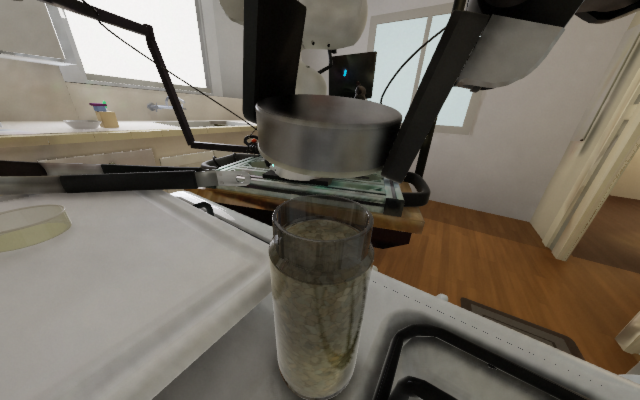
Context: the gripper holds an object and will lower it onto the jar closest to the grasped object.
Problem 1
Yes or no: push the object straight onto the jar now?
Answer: No. Tilt the object's rear end 2° left and 10° farther from the camera, pivoting on its leading end. Shift the object 2 mm closer to the camera. Then guide it straight on.

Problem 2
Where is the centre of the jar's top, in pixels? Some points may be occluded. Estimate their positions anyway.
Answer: (322, 213)

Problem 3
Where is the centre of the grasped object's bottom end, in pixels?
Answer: (325, 147)

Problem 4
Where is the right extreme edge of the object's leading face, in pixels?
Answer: (390, 152)

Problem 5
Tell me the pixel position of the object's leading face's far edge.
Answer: (326, 129)

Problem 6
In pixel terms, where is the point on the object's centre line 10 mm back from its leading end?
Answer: (328, 117)

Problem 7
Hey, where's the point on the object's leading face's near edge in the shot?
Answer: (323, 179)

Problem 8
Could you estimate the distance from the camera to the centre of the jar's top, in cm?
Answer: 8.0 cm

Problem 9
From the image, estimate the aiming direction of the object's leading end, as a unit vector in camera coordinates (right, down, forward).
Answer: [-0.07, 0.82, 0.57]

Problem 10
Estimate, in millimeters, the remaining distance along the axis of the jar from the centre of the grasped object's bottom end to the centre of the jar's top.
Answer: 25 mm

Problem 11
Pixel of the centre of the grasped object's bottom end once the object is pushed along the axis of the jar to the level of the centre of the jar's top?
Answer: (322, 210)
